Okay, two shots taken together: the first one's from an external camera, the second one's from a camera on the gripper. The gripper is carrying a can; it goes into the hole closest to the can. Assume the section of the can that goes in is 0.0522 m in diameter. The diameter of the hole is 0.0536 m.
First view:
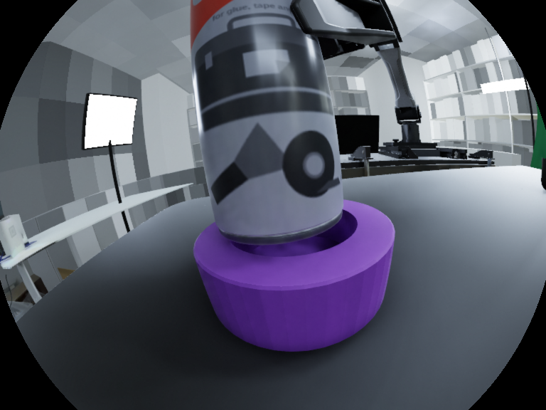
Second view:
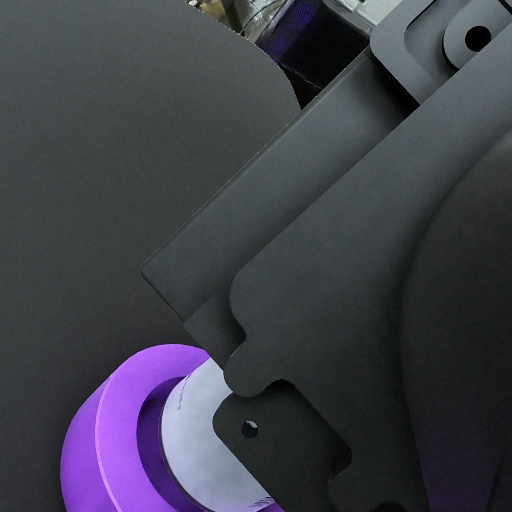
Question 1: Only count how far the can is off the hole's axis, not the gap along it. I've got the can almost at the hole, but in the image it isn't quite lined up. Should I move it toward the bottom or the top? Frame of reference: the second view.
top

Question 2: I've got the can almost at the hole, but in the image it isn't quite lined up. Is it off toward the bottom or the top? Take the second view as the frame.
bottom

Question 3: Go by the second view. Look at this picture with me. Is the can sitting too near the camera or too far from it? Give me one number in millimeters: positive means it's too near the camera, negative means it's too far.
-3.6 mm
